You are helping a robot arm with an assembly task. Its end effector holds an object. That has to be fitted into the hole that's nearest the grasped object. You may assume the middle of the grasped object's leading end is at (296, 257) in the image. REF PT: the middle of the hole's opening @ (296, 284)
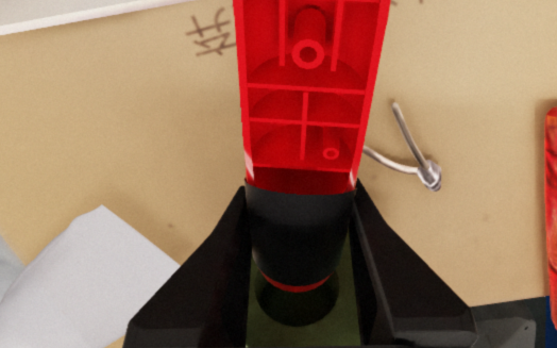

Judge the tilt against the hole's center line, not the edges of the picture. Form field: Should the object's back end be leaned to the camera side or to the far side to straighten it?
The back end should be leaned 5.8° to the camera side.

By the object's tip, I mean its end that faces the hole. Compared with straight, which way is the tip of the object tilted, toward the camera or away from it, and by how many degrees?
Toward the camera, 5.8°

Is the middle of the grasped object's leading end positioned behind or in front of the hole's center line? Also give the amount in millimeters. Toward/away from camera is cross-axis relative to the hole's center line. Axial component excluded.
behind, 6.4 mm

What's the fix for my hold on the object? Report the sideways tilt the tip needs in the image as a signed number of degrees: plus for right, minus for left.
1.9°

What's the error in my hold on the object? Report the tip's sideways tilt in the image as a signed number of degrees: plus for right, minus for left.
-1.9°

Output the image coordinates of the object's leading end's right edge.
(334, 257)

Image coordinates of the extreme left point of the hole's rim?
(254, 284)

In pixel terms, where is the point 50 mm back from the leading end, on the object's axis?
(300, 184)

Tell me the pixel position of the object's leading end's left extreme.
(257, 256)

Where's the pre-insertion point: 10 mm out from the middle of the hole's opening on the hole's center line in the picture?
(296, 276)

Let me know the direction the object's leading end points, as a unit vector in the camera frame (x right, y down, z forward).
[-0.03, 0.59, 0.80]

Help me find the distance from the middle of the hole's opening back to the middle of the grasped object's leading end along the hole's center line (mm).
16.6 mm

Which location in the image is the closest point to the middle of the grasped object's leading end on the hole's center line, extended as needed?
(296, 270)

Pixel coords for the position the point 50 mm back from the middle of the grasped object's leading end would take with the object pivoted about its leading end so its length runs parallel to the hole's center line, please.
(296, 195)

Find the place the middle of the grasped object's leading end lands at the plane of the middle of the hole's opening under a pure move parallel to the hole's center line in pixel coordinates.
(296, 272)

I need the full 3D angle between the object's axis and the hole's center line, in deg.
6.1°
